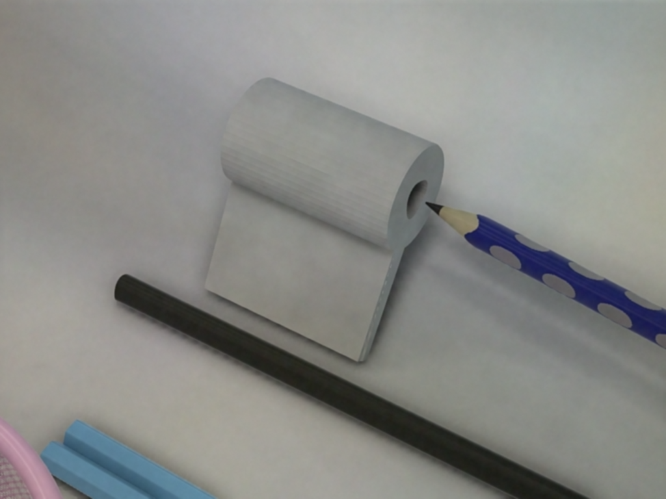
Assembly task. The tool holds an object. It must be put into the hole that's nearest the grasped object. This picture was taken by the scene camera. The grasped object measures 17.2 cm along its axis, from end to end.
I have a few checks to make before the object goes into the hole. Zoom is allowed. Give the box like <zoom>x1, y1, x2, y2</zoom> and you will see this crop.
<zoom>380, 120, 540, 280</zoom>
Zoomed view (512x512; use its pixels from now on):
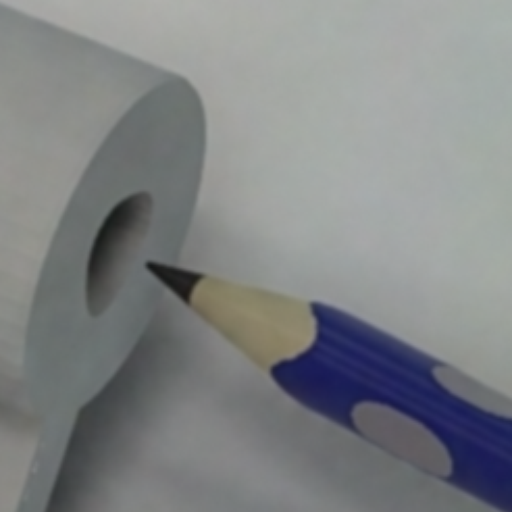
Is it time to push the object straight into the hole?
Not yet. Swing the object's rear end 4 deg toward the top of the picture and 8 deg away from the viewer, pivoting on its leading end. Then push it straight in.
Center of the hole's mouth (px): [116, 250]
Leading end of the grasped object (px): [147, 264]
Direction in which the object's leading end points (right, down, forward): [-0.75, -0.43, 0.50]
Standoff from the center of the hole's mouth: 2.6 mm
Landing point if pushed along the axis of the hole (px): [114, 250]
